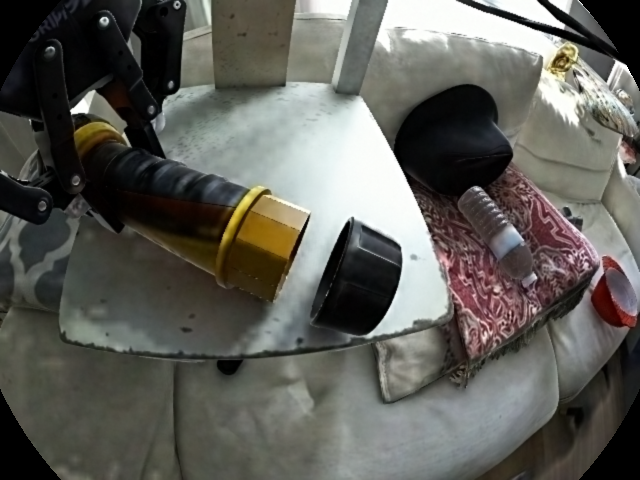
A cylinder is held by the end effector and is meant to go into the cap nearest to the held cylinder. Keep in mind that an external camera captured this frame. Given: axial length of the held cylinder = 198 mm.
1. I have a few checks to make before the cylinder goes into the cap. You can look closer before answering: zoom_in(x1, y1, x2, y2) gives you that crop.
zoom_in(40, 50, 370, 380)
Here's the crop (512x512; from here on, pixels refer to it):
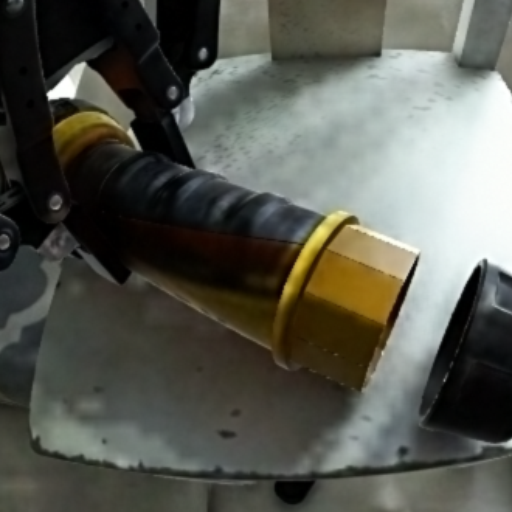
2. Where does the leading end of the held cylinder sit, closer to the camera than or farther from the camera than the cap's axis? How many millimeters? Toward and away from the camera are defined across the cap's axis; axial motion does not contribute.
Can't tell exactly from this view: probably between 7 mm closer and 12 mm farther. A closer look or another angle would help.
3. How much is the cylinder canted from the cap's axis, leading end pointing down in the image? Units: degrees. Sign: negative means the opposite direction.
+1
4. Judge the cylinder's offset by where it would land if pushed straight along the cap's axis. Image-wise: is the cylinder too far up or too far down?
Too far down
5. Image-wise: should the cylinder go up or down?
Up
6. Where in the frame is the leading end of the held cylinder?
(391, 322)
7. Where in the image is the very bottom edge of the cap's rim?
(420, 415)
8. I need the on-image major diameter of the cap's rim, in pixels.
163
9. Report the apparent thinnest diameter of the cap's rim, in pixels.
17
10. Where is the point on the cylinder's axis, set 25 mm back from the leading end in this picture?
(316, 290)
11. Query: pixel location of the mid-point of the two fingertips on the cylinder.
(152, 230)
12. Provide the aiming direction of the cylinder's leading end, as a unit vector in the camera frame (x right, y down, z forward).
[0.93, 0.38, 0.02]
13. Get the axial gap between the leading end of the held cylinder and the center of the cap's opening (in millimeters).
18
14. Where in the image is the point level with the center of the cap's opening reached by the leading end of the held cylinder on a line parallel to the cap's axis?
(447, 344)
